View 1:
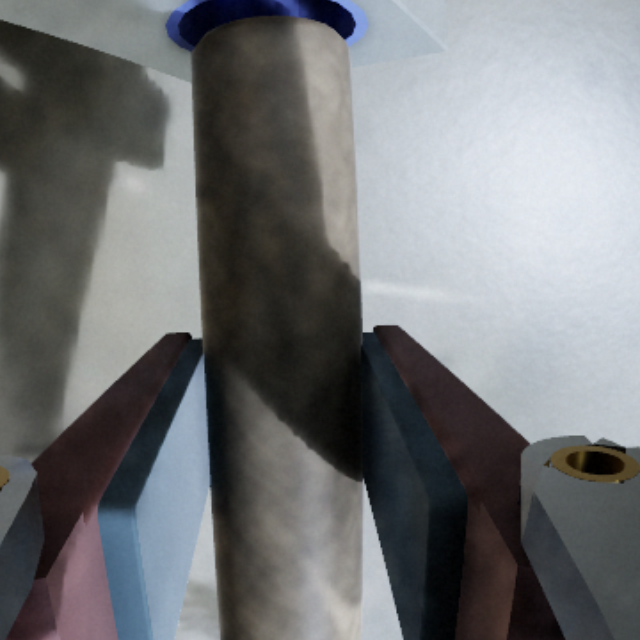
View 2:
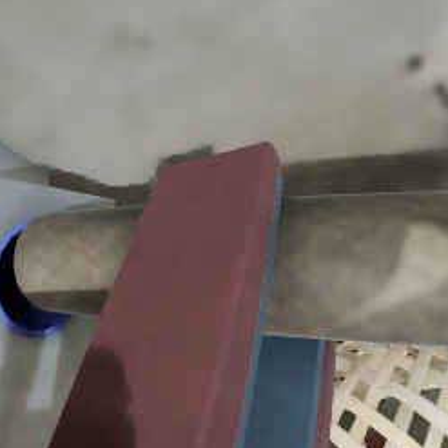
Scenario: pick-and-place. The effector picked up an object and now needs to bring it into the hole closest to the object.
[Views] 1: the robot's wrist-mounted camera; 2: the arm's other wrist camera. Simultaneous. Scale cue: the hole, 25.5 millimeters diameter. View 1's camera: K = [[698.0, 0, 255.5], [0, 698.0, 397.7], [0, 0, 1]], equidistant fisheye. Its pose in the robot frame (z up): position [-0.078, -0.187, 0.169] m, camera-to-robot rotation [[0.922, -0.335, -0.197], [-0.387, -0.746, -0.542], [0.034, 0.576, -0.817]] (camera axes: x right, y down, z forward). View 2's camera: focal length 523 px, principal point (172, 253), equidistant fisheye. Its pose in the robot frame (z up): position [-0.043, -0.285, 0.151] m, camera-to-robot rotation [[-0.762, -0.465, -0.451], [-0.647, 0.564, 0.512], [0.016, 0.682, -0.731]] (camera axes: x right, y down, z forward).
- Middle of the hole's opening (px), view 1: (266, 28)
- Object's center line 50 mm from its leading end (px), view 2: (222, 265)
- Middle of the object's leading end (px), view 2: (49, 261)
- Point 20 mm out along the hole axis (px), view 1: (270, 157)

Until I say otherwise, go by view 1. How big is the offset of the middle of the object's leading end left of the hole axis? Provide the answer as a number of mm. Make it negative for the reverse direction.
-0.4
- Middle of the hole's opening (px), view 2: (39, 278)
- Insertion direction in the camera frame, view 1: [-0.02, -0.99, -0.11]

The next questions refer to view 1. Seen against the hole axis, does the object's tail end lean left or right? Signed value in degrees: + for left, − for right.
-1

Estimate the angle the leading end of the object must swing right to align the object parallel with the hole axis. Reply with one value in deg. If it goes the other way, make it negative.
1
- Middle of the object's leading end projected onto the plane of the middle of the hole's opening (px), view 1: (269, 40)
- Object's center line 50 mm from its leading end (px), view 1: (283, 370)
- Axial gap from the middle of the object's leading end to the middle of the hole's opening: 0.4 mm
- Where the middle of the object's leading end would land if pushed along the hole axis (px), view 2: (48, 261)
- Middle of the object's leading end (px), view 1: (269, 42)

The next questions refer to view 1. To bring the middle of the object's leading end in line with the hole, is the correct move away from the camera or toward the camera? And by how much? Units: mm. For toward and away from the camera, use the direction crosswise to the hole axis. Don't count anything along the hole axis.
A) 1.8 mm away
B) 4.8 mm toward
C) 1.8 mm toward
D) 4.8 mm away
B

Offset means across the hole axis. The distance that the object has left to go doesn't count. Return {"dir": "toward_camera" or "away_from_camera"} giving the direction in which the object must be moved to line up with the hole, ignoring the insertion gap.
{"dir": "toward_camera"}

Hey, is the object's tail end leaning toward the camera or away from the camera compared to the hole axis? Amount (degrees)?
Away, 1 degree

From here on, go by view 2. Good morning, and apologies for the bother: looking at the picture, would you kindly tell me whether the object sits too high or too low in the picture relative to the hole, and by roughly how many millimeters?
Too high, by 4.3 mm

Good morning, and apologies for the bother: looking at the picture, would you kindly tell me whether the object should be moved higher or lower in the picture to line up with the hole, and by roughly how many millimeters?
Lower, by 4.3 mm
